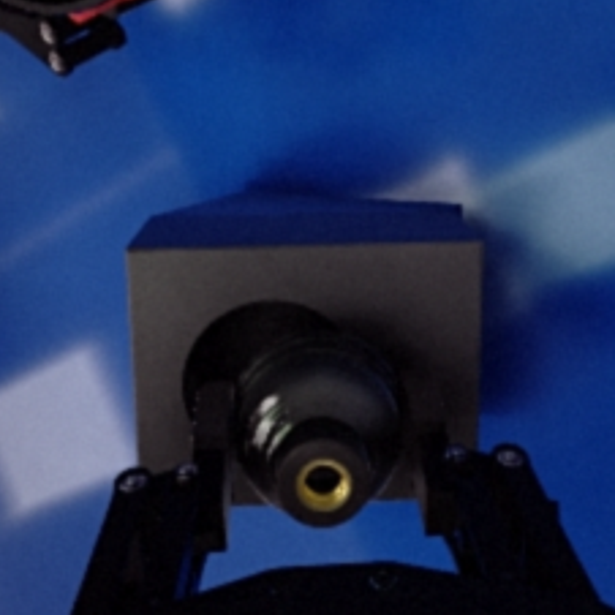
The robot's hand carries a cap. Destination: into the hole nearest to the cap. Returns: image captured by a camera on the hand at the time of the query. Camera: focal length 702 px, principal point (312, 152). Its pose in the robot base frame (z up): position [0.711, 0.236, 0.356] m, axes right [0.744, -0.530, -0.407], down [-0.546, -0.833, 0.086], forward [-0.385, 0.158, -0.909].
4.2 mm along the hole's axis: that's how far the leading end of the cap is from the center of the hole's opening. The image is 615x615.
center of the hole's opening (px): (272, 385)
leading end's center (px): (317, 409)
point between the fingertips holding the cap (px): (318, 418)
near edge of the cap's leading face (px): (315, 328)
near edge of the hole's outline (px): (269, 300)
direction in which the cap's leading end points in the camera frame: [-0.04, -0.12, 0.99]
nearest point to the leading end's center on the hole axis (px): (271, 394)
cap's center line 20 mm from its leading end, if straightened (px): (321, 457)
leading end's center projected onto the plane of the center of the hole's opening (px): (316, 401)
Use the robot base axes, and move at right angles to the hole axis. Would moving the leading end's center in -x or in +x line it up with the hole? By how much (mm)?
5.5 mm -x
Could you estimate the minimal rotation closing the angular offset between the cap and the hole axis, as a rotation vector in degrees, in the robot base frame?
[1, -1, -1]
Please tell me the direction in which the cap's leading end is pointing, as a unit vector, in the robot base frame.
[-0.34, 0.28, -0.90]
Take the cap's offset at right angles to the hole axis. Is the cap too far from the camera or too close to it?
Too far from the camera, by 4.5 mm.
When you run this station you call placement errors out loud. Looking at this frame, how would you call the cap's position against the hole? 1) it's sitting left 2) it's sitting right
2
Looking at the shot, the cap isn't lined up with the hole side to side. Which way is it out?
Right
